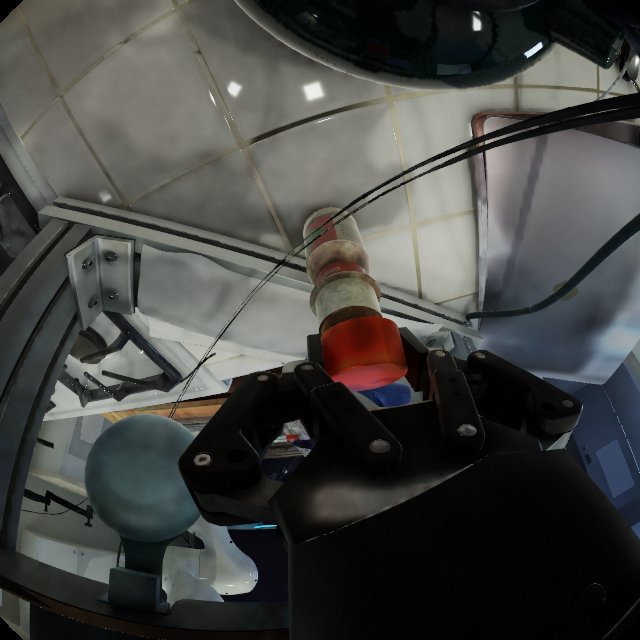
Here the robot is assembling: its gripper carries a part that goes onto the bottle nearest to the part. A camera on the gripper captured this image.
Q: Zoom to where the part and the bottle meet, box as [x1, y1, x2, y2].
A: [290, 240, 440, 390]
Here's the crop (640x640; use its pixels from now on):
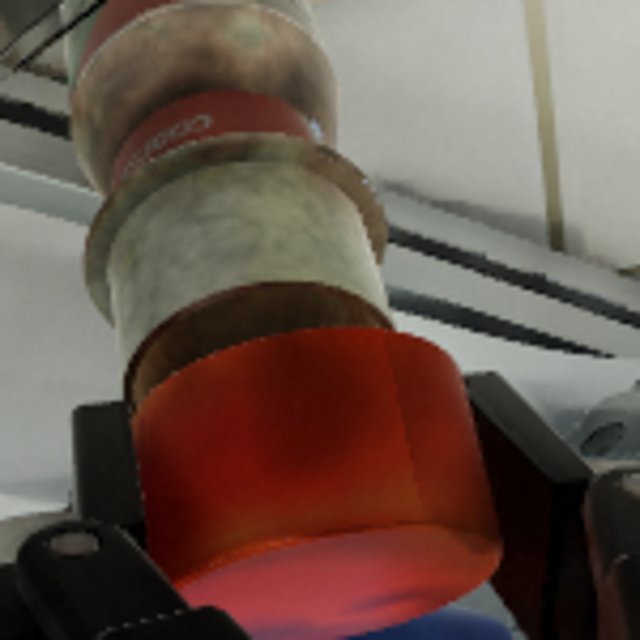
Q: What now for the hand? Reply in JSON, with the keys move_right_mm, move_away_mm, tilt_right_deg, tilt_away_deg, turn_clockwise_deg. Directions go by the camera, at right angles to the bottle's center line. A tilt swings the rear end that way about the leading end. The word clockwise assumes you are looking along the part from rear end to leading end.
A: {"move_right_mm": -3.4, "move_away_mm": 3.2, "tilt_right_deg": 2, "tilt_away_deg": -13, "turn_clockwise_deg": 0}
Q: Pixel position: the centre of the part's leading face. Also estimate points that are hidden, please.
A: (297, 411)
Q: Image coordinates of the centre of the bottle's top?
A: (263, 381)
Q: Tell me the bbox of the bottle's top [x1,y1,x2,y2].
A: [121, 279, 401, 467]
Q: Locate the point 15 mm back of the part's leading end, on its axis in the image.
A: (317, 520)
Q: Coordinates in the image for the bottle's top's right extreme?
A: (403, 350)
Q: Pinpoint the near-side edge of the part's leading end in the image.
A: (280, 331)
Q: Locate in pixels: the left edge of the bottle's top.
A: (124, 411)
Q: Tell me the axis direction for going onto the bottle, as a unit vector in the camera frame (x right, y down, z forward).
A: [-0.09, -0.73, 0.67]
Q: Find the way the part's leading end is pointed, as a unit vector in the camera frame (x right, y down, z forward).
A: [-0.11, -0.86, 0.50]
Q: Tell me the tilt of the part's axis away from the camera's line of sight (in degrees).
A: 65
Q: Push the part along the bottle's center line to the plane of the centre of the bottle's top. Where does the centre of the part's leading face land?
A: (285, 361)
